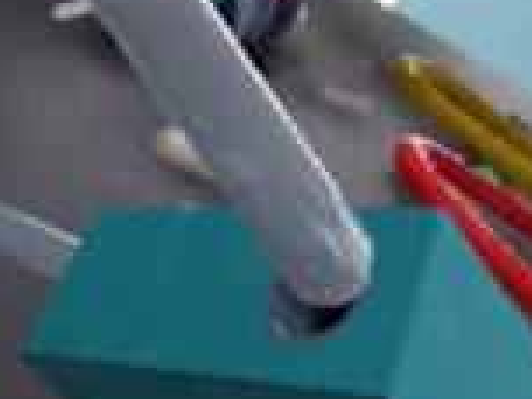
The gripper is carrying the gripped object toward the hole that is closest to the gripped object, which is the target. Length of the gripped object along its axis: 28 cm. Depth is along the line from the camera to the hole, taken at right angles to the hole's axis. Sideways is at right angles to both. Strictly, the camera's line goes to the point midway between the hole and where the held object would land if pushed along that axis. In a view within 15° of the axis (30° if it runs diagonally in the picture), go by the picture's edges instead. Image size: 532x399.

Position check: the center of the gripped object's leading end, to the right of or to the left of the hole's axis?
right

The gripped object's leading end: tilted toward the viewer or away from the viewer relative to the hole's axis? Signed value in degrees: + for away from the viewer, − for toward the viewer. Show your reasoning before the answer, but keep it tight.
If it were straight, the gripped object would be seen about 46° from end-on
It's seen about 53° from end-on
Its tail end leans 53 - 46 = 7° away from the viewer, so its leading end points toward the viewer
Answer: -7

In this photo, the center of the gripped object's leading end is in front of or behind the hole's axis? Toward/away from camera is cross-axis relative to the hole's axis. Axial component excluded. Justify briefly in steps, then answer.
Leading end at (347, 286), hole at (315, 289)
Gap along the axis ≈ 0.7 mm
Pushed straight in, it lands at (351, 292)
Its miss has a component of 26.5 px toward the viewer
Scale that way ≈ 9.93 px/mm
Offset = 26.5 / 9.93 = 2.7 mm
Answer: in front

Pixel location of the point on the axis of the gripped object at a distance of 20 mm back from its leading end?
(203, 81)

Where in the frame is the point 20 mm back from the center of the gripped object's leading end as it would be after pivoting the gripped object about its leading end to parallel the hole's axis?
(202, 103)

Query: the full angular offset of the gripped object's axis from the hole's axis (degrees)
7 degrees
